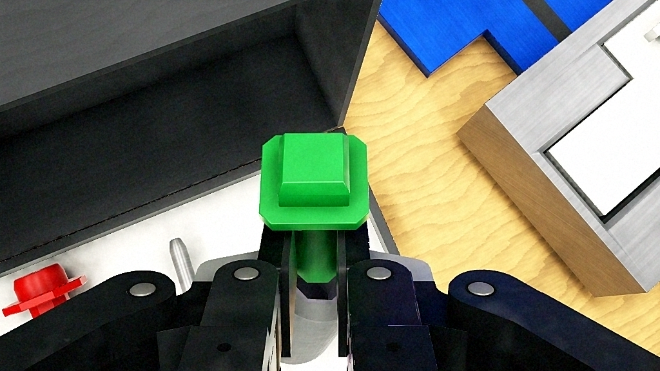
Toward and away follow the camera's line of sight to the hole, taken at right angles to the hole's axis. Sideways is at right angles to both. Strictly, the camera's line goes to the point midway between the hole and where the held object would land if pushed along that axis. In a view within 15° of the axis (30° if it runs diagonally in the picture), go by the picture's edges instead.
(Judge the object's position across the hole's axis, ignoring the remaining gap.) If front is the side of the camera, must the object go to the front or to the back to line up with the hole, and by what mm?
To the back, 3.3 mm.
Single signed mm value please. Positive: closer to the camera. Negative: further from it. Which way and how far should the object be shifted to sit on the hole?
-3.3
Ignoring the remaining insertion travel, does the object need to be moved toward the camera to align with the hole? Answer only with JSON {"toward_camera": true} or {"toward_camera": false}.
{"toward_camera": false}
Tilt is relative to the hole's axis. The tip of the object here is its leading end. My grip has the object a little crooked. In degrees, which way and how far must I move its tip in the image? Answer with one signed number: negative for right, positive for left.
13°
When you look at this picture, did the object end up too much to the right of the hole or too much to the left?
left
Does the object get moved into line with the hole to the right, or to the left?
right
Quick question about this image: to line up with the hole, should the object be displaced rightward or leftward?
It should be displaced rightward.
